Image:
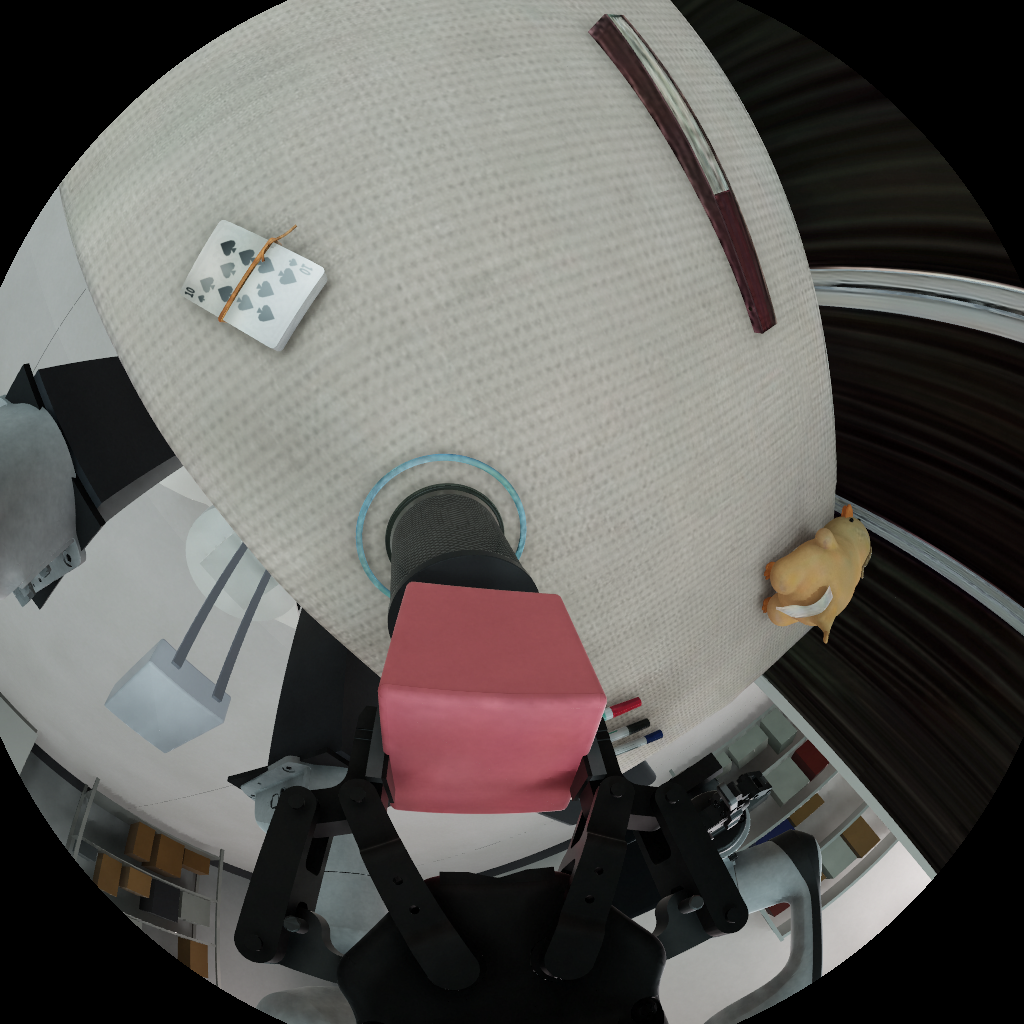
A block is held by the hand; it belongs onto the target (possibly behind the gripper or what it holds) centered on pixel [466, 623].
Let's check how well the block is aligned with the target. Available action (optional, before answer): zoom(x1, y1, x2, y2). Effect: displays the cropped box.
zoom(270, 410, 680, 820)
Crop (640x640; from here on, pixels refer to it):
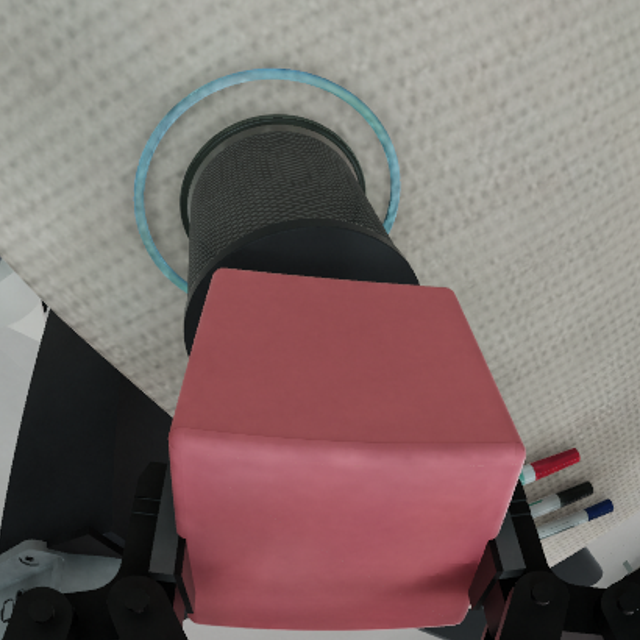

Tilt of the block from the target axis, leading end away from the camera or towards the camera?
away

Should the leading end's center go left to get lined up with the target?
yes

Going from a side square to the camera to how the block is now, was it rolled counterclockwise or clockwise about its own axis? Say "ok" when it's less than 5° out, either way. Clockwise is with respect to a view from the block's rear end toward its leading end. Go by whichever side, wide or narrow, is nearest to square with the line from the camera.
clockwise

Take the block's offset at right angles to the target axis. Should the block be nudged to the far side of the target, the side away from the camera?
Yes

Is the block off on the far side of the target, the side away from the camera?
No

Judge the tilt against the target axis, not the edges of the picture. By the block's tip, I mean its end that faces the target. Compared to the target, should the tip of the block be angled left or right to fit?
Left.

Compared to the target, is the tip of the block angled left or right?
Right.

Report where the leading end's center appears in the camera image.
(328, 378)

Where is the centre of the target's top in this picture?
(307, 333)

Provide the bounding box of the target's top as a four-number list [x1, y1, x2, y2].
[183, 227, 424, 416]

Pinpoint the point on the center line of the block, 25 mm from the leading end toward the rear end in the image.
(332, 434)

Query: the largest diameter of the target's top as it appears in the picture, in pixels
244

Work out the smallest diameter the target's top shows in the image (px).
185

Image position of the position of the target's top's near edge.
(278, 231)

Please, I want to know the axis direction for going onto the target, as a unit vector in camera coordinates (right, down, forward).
[-0.27, -0.40, 0.88]

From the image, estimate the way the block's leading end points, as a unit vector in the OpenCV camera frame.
[-0.11, -0.30, 0.95]

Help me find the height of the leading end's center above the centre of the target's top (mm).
29.1

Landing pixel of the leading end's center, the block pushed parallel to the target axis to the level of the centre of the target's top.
(310, 319)

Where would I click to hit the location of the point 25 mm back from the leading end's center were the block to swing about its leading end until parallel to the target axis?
(347, 439)
